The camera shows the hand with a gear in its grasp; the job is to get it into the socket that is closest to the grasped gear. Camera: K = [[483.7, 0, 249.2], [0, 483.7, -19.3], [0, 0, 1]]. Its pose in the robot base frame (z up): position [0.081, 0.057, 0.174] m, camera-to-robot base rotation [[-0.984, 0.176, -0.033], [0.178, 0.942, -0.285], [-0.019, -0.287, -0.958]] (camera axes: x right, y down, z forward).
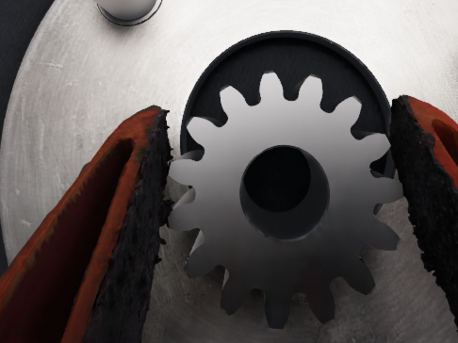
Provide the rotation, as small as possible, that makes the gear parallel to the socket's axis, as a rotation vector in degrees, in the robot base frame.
[1, 1, 0]

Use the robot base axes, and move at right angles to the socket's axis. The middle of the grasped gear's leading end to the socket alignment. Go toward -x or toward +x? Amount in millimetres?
-x, 4.3 mm

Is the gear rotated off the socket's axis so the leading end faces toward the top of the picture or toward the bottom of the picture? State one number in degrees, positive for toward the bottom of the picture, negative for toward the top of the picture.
-1

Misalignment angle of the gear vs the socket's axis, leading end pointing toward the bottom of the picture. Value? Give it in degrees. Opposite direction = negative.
-1

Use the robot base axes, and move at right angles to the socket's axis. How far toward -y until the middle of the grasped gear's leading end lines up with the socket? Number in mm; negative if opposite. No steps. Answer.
7.6

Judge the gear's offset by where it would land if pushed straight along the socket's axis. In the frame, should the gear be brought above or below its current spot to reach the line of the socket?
Above

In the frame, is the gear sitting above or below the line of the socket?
Below

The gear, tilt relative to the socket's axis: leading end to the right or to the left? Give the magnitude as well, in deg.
Left, 1 degree

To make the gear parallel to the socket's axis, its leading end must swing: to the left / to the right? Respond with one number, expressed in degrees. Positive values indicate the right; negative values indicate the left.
1

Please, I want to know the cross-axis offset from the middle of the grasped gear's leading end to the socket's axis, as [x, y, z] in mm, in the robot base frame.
[-4.3, -7.6, 0.0]

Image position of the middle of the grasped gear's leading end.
[276, 175]

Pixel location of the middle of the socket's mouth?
[288, 137]

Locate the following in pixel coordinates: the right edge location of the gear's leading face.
[370, 175]

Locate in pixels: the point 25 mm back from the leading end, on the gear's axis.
[284, 192]

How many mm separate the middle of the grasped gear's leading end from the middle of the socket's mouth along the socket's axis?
Can't tell exactly from nearly end-on: roughly 0 to 12 mm. A side view would settle it.

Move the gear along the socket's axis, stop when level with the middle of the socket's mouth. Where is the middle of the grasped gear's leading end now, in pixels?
[276, 174]

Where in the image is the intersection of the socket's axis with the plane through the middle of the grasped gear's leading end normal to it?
[289, 137]
